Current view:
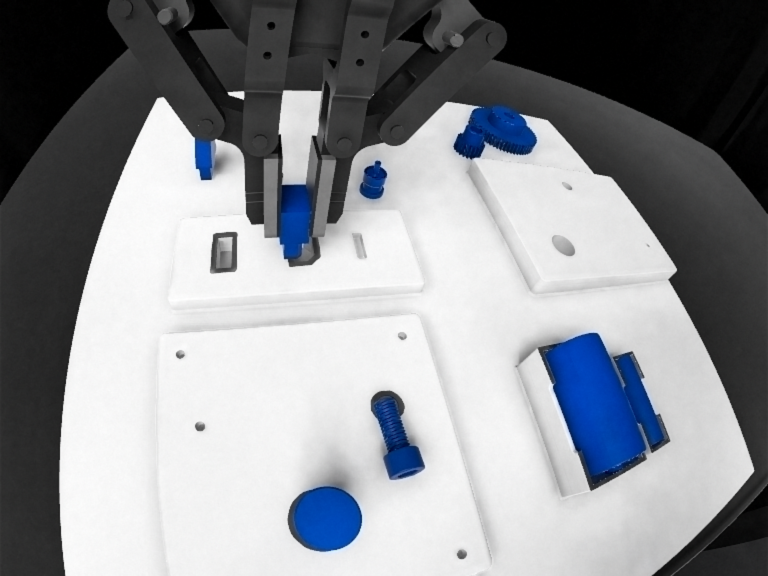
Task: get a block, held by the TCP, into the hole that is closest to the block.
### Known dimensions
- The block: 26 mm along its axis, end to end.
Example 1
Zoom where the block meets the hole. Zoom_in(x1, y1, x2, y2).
zoom_in(210, 180, 340, 310)
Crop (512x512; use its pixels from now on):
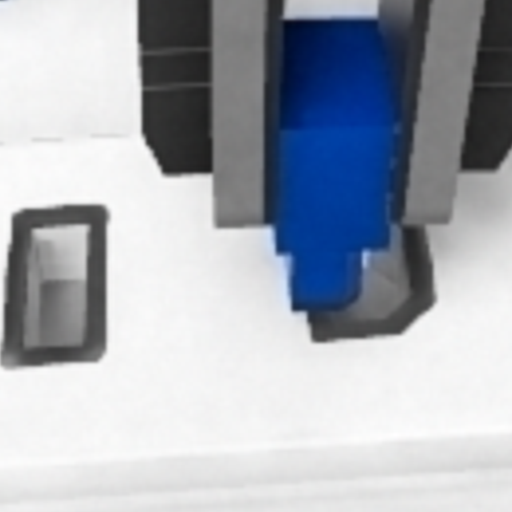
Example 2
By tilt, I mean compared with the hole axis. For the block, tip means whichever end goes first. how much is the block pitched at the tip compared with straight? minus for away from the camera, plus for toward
+8°
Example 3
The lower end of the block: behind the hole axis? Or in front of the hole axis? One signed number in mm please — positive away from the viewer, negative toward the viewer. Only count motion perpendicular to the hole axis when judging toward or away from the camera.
-5
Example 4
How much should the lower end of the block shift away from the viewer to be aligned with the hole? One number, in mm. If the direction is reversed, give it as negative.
5
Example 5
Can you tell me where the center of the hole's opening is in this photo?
(365, 261)
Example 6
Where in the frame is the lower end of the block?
(319, 262)
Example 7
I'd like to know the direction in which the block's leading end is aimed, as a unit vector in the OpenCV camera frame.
[-0.20, 0.69, 0.70]
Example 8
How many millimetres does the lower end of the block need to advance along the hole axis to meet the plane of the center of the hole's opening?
5 mm
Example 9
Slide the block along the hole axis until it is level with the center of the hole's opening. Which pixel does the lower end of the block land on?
(319, 291)
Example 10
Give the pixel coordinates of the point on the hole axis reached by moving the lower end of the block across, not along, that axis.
(367, 232)
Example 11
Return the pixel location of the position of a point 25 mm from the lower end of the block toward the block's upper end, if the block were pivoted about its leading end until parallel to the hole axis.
(324, 100)
